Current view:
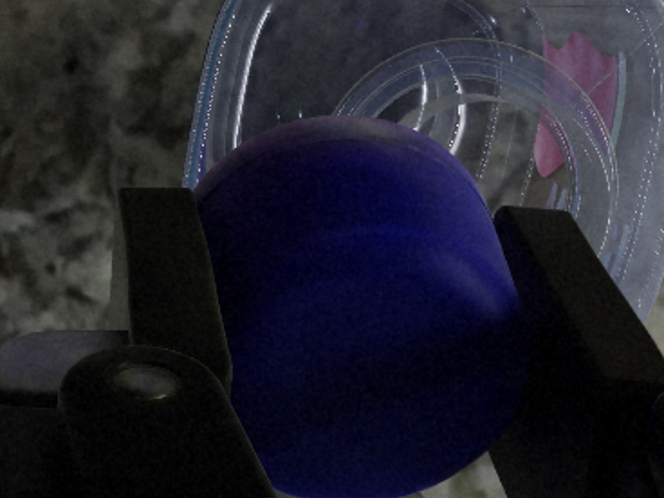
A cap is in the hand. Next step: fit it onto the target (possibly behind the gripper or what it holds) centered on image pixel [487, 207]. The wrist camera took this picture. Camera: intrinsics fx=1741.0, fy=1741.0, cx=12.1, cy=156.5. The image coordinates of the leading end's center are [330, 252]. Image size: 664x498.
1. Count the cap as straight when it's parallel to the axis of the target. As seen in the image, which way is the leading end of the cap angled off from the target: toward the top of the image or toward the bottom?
top
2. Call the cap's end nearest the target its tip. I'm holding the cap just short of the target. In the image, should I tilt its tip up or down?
Down
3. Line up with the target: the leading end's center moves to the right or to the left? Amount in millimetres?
16 mm right
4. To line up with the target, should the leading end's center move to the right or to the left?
right
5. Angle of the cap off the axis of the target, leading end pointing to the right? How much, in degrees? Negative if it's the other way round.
-5
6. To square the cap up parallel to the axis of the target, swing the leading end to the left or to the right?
right
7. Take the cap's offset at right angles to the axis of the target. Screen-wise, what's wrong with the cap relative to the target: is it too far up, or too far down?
It's too far down on the screen.
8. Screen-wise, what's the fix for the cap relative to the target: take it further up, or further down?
Take it further up on the screen.
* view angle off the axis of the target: 11 degrees
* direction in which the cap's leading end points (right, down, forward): [0.03, -0.49, 0.87]
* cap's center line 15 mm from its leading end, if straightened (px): [340, 276]
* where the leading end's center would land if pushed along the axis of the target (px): [325, 239]
